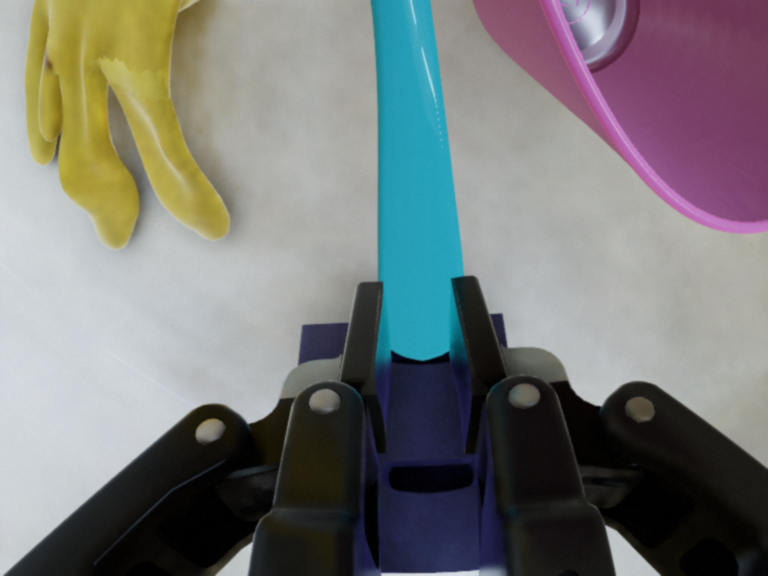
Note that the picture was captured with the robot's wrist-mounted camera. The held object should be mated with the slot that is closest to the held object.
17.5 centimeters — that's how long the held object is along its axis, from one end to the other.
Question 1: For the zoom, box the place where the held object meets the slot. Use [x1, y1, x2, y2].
[150, 50, 570, 470]
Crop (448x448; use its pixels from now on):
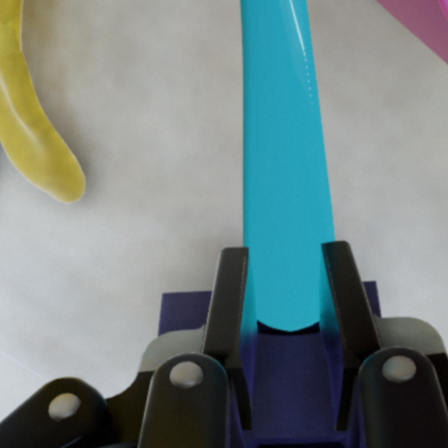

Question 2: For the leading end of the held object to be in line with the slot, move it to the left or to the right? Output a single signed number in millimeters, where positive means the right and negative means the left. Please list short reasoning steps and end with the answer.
Leading end at (291, 325), slot at (294, 320)
Gap along the axis ≈ 2.5 mm
Pushed straight in, it lands at (291, 329)
Its miss has a component of 3.6 px to the left
Scale that way ≈ 3.55 px/mm
Offset = 3.6 / 3.55 = 1.0 mm
Answer: +1.0

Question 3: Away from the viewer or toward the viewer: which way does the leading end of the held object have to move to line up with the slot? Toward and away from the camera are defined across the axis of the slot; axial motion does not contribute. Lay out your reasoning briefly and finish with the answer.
Leading end at (291, 325), slot at (294, 320)
Gap along the axis ≈ 2.5 mm
Pushed straight in, it lands at (291, 329)
Its miss has a component of 8.8 px toward the viewer
Scale that way ≈ 3.28 px/mm
Offset = 8.8 / 3.28 = 2.7 mm
Answer: Away

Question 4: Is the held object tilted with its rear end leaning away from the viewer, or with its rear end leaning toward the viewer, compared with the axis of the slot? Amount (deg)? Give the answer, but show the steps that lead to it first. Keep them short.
Leading end at (291, 325)
50 mm back along its center line: (282, 150)
If it were straight, that would be at (280, 214)
The difference has a component of 77.8 px away from the viewer
At about 3.94 px/mm, that's 77.8 / 3.94 = 19.7 mm
Its rear end leans asin(19.7 / 50) = 23° that way, so its leading end points toward the viewer
Answer: Away, 23°

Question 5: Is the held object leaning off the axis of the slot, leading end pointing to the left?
Yes

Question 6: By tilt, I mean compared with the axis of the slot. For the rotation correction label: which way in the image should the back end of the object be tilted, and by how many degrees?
Left, 2°

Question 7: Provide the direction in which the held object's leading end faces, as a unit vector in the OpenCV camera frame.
[0.09, 0.82, 0.57]

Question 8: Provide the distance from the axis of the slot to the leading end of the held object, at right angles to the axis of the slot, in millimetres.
2.9 mm
